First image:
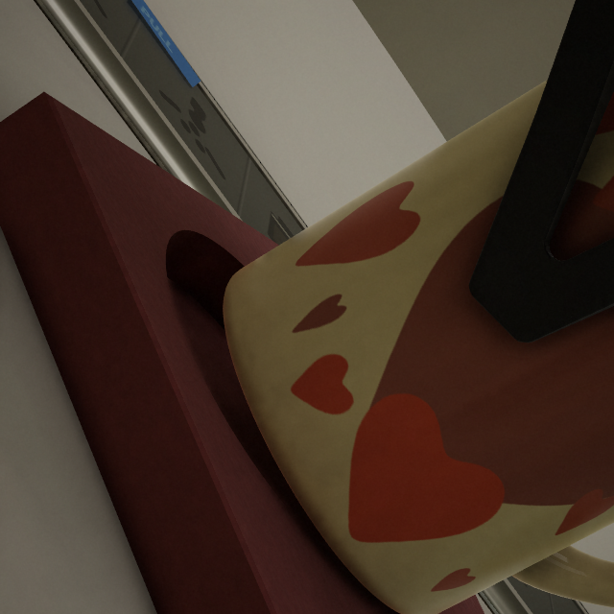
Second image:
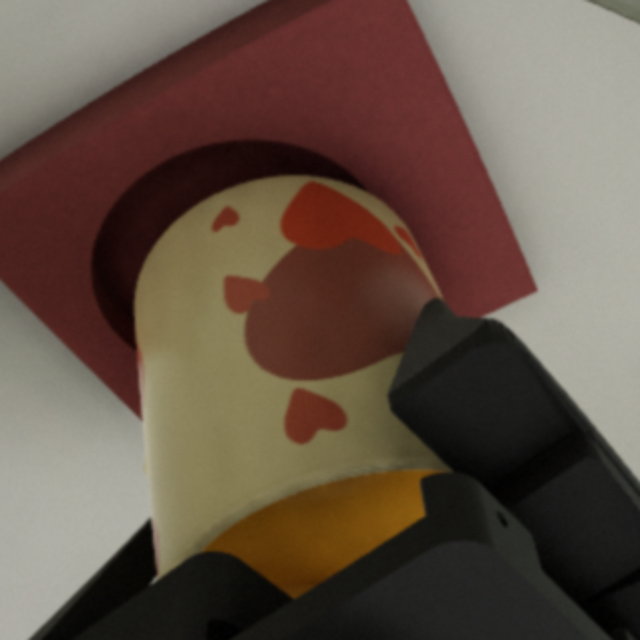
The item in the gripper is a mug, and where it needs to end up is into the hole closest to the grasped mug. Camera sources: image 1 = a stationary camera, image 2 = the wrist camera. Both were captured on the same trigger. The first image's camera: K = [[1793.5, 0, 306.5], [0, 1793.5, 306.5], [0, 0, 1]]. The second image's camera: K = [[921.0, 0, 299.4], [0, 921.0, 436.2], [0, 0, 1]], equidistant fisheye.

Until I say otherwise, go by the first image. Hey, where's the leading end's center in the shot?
x=325, y=447
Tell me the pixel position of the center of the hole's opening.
x=285, y=399
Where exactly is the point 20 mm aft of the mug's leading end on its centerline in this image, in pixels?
x=409, y=399
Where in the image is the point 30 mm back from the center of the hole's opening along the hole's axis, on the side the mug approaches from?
x=407, y=323
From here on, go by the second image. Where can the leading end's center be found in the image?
x=278, y=292
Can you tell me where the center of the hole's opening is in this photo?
x=240, y=269
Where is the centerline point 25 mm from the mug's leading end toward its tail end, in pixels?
x=295, y=353
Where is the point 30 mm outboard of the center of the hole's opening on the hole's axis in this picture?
x=254, y=342
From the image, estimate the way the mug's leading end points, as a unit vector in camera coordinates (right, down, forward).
[-0.19, -0.74, 0.65]
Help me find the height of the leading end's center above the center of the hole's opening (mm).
1.9
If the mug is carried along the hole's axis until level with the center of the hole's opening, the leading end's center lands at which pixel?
x=277, y=288
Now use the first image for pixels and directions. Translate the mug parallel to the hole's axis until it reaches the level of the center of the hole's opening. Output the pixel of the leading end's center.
x=317, y=451
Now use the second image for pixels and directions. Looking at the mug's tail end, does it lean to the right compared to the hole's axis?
Yes
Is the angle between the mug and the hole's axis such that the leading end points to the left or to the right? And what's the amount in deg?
2° left
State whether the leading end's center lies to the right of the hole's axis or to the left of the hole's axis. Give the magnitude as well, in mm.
8.8 mm right
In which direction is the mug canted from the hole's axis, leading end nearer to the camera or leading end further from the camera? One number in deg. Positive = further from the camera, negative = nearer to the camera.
-1
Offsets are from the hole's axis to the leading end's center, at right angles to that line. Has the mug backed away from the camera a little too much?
Yes
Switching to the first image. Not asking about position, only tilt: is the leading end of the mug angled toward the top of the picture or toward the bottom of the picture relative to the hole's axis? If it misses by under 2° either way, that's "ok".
ok
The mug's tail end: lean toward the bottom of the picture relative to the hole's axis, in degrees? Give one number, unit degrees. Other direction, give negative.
+2
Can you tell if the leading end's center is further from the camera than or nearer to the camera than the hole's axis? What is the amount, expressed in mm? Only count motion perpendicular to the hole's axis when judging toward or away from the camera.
0.5 mm further
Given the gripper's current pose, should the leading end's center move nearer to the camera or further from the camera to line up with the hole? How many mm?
0.5 mm nearer
